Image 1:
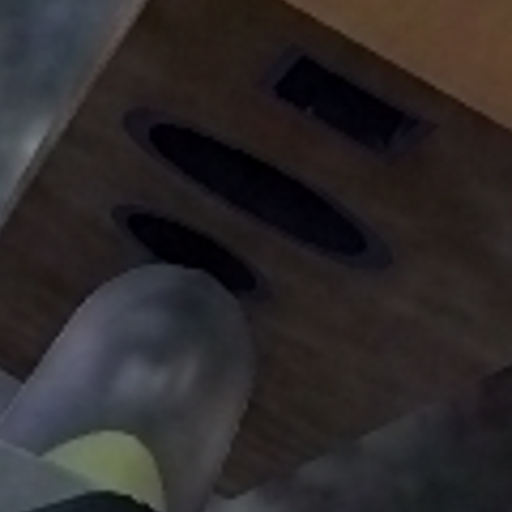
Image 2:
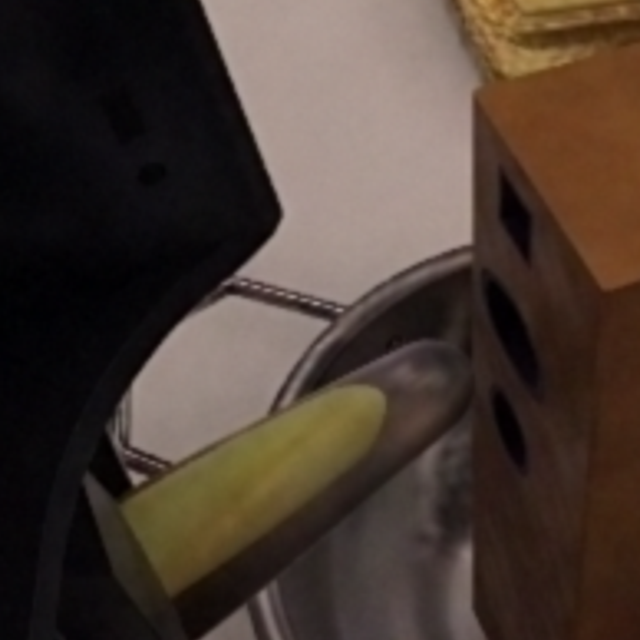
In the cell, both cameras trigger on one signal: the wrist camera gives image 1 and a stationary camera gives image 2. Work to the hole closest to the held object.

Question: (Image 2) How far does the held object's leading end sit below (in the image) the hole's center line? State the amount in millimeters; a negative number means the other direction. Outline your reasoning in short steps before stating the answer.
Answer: Leading end at (470, 359), hole at (511, 331)
Gap along the axis ≈ 4.9 mm
Pushed straight in, it lands at (512, 345)
Its miss has a component of 12.8 px toward the bottom of the picture
Scale that way ≈ 9.5 px/mm
Offset = 12.8 / 9.5 = 1.3 mm
Answer: 1.3
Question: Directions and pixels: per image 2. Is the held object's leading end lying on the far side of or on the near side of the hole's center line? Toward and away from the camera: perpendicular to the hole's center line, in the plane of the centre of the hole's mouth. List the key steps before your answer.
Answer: Image 2: leading end at (470, 359), hole at (511, 331)
Image 1: leading end at (209, 273), hole at (257, 188)
Let g be the gap along the axis, d the offset away from image 2's camera, and s the offset downward in image 2
s ≈ 1.3 mm
In image 2 it looks 5.1 mm out along the axis: 0.96 g + 0.28 d = 5.1
In image 1 it looks -0.1 mm across the axis (right is positive): -0.67 d + 0.74 s = -0.1
Solving: g = 4.9 mm, d = 1.6 mm
Answer: far side
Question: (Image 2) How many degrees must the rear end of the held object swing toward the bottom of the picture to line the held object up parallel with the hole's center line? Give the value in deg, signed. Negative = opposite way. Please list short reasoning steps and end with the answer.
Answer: Leading end at (470, 359)
30 mm back along its center line: (230, 511)
If it were straight, that would be at (195, 452)
The difference has a component of 69.8 px toward the bottom of the picture
At about 9.89 px/mm, that's 69.8 / 9.89 = 7.1 mm
Its rear end leans asin(7.1 / 30) = 14° that way, so its leading end points toward the top of the picture
Answer: -14
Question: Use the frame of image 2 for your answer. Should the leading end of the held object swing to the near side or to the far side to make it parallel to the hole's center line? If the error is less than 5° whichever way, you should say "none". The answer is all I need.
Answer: far side
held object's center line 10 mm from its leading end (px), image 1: (119, 428)
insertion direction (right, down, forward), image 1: [0.50, -0.86, 0.12]
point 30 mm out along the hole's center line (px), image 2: (239, 423)
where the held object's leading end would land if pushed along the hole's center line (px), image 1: (251, 198)
